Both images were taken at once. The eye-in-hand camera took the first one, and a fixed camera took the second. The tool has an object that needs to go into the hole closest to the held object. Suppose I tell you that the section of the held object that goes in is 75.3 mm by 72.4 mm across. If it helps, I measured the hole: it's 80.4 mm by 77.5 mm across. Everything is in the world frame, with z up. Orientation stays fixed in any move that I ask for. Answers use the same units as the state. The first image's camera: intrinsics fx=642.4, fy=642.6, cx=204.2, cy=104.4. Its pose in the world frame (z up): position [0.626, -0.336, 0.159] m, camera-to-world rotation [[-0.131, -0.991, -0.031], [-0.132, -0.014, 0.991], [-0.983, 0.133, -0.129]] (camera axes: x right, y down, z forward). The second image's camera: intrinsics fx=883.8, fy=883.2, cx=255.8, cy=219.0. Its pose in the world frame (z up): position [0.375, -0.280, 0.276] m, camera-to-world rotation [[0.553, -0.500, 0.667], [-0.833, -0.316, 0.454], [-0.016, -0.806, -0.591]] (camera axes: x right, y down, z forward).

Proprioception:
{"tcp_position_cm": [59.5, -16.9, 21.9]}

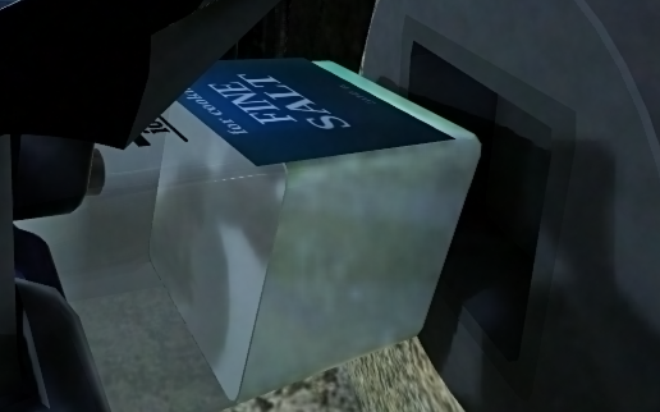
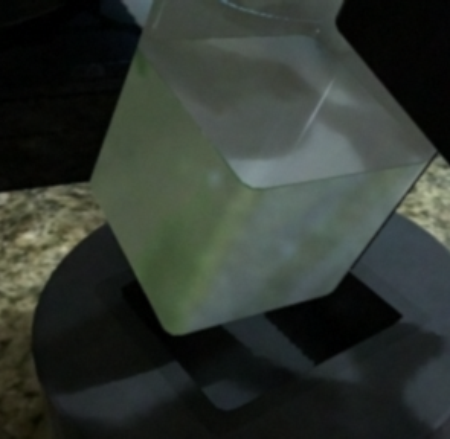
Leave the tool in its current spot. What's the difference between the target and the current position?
[0.0, 0.0, 0.0]
